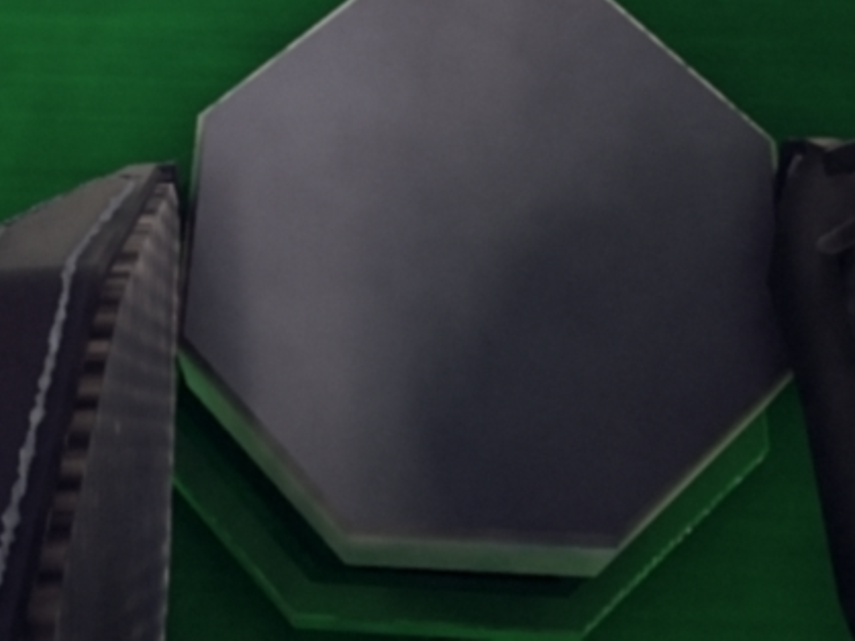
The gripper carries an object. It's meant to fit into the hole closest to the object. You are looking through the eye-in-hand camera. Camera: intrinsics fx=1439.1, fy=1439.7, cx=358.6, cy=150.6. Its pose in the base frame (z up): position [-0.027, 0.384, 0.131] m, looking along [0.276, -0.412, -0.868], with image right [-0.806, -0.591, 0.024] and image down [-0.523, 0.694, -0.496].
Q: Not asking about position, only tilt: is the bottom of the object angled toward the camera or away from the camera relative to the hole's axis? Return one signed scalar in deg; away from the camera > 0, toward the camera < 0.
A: 4
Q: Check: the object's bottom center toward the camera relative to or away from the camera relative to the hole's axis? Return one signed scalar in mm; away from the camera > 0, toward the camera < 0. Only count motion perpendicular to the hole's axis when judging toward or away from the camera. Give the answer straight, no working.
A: -2.3
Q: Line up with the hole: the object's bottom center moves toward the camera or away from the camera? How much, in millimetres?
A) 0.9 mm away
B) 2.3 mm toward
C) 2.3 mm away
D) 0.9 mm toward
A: C
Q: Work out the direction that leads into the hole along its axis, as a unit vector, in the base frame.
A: [0.00, 0.00, -1.00]
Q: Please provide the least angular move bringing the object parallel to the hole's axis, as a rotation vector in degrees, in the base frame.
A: [3, 1, 0]
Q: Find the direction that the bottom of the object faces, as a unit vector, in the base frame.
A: [0.02, -0.06, -1.00]
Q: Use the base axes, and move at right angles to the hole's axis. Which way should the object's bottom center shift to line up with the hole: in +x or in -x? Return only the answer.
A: +x
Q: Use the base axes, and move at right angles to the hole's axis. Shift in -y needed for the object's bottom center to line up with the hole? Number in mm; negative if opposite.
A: 1.3
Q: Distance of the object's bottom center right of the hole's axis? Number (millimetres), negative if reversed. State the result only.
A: 2.0
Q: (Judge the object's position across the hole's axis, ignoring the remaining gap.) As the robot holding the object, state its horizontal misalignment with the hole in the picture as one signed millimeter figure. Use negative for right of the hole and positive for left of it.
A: -2.0 mm
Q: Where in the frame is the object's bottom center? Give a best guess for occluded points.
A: (473, 292)
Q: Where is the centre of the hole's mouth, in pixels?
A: (445, 305)
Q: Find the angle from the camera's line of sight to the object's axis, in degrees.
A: 21 degrees
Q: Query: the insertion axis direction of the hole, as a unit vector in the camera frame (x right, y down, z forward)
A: [-0.02, 0.50, 0.87]
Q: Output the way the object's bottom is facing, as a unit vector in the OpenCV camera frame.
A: [0.00, 0.44, 0.90]
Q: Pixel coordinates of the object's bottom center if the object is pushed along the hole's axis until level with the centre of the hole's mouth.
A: (463, 334)
